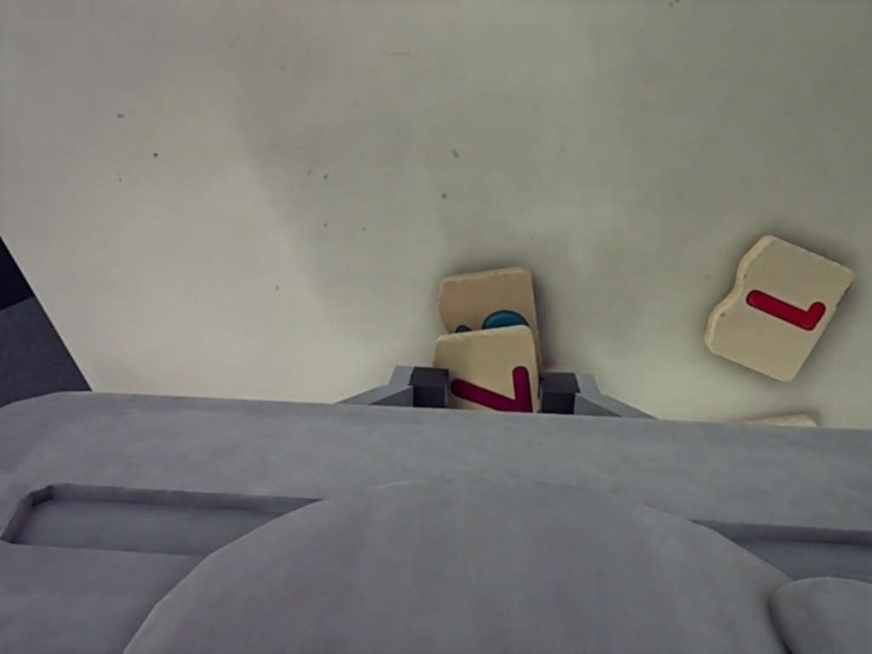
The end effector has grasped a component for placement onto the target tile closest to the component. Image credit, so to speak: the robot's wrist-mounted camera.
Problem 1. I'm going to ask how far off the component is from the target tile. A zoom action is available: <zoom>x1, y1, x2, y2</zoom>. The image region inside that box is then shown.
<zoom>320, 190, 670, 540</zoom>
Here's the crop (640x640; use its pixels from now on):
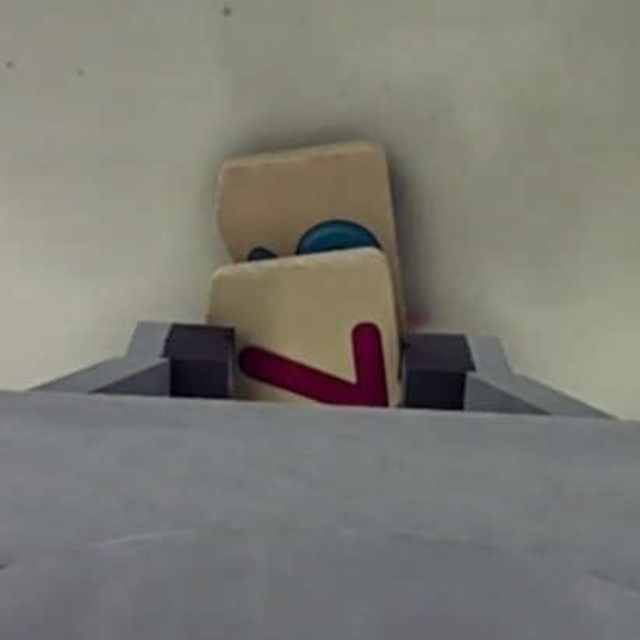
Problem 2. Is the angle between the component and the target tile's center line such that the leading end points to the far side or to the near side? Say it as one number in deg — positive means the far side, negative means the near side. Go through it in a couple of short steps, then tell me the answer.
Leading end at (306, 370)
10 mm back along its center line: (306, 390)
If it were straight, that would be at (305, 398)
The difference has a component of 7.2 px to the near side
At about 6.35 px/mm, that's 7.2 / 6.35 = 1.1 mm
Its tail end leans asin(1.1 / 10) = 6° that way, so its leading end points to the far side
Answer: +6
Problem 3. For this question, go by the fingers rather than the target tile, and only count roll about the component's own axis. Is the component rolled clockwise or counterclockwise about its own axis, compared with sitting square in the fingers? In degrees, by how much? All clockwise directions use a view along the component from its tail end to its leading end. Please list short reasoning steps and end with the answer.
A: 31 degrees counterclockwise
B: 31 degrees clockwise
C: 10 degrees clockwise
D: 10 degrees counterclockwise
Across its leading end, its midline runs from (215, 381) to (399, 359)
Square in the fingers, that would run from (214, 366) to (400, 374)
So it's rolled about 10° counterclockwise
Answer: D
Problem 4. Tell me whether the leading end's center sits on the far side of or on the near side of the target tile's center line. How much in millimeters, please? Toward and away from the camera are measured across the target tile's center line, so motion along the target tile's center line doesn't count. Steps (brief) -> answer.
Leading end at (306, 370), target tile at (309, 265)
Gap along the axis ≈ 14.9 mm
Pushed straight on, it lands at (309, 333)
Its miss has a component of 68.9 px to the far side
Scale that way ≈ 5.82 px/mm
Offset = 68.9 / 5.82 = 11.8 mm
Answer: far side, 11.8 mm
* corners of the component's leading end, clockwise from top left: (198, 268), (385, 244), (413, 470), (231, 490)
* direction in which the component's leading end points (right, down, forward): [0.08, -0.20, 0.98]
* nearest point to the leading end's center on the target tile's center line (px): (307, 297)
